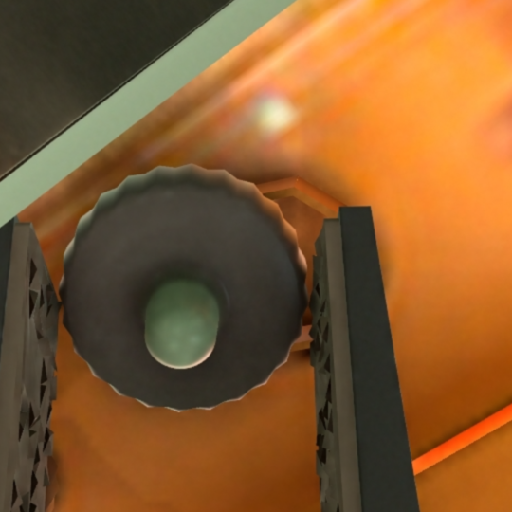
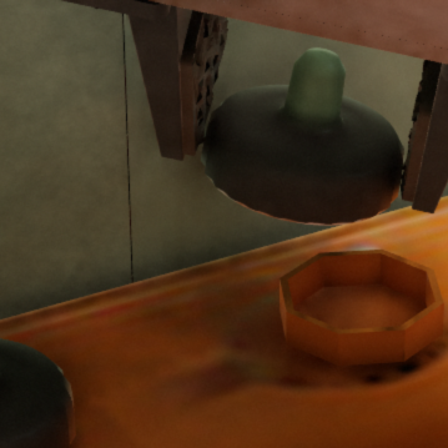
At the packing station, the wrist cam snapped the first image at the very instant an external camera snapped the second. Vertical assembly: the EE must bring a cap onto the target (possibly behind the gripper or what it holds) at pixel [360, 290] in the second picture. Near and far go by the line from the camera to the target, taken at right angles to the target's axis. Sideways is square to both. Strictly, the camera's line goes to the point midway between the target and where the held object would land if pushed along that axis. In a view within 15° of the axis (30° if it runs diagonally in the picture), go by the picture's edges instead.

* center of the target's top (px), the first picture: [280, 274]
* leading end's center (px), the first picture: [186, 279]
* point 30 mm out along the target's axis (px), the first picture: [257, 351]
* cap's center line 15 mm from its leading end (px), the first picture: [182, 316]
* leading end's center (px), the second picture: [299, 177]
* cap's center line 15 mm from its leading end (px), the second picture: [313, 103]
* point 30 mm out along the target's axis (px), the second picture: [363, 143]
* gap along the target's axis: 19.0 mm
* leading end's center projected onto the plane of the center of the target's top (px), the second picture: [299, 268]
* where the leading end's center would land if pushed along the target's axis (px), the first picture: [208, 237]
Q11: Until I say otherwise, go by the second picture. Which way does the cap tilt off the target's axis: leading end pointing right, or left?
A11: left
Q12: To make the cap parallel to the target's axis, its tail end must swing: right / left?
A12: left
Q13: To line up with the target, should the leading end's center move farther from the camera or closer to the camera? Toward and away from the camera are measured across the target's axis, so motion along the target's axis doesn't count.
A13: closer
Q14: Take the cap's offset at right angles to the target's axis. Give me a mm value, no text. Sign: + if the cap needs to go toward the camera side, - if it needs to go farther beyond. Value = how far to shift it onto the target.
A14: 7.4
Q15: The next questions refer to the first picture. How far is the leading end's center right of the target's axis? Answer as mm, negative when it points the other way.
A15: -13.4
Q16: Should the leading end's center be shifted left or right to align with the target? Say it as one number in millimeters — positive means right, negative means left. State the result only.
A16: +13.4
